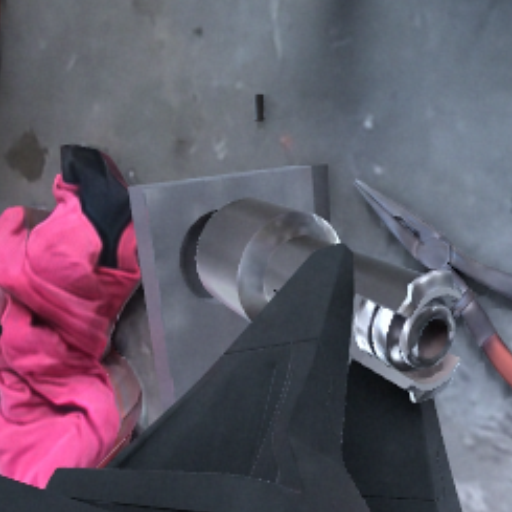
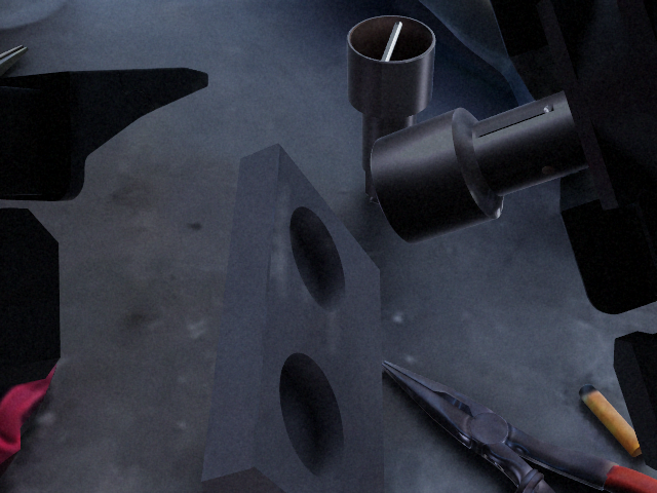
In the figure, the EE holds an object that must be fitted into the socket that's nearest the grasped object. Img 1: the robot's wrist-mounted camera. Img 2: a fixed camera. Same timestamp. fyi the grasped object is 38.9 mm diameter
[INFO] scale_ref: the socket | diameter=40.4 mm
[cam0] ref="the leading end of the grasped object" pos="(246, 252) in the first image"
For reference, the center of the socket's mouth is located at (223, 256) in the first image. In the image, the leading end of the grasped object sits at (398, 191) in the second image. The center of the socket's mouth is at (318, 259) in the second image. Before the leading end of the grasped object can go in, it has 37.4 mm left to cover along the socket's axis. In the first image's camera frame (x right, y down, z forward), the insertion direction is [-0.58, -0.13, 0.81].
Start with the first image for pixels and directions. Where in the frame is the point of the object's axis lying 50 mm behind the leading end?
(331, 291)
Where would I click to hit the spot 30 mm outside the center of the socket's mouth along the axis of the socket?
(261, 266)
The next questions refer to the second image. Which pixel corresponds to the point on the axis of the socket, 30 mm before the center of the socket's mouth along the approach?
(392, 232)
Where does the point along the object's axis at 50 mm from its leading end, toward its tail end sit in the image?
(533, 143)
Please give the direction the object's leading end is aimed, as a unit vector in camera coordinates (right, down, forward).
[-0.84, 0.28, 0.47]
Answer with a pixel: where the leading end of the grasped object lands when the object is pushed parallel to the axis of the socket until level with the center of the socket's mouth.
(305, 225)
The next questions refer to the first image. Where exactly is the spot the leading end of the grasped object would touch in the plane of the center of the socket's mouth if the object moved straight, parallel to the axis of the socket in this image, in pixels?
(200, 241)
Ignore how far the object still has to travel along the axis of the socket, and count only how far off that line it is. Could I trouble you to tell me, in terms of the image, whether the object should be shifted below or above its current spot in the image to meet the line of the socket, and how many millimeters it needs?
Below, 3.8 mm
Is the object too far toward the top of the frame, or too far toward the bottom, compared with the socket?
Too far toward the top
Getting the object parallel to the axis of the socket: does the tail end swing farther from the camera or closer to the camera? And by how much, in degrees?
farther, 1°
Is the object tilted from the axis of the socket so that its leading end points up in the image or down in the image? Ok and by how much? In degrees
up, 6°
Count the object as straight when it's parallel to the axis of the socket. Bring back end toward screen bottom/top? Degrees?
Toward screen top, 6°
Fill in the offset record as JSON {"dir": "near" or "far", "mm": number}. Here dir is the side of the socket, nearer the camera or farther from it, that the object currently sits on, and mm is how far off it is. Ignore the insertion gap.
{"dir": "near", "mm": 12.5}
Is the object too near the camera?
Yes
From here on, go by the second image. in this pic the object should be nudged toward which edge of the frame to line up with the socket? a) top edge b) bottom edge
b
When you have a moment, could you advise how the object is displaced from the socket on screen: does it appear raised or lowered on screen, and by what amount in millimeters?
Raised, 13.1 mm
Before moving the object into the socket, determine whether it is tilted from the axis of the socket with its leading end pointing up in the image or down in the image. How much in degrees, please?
up, 1°
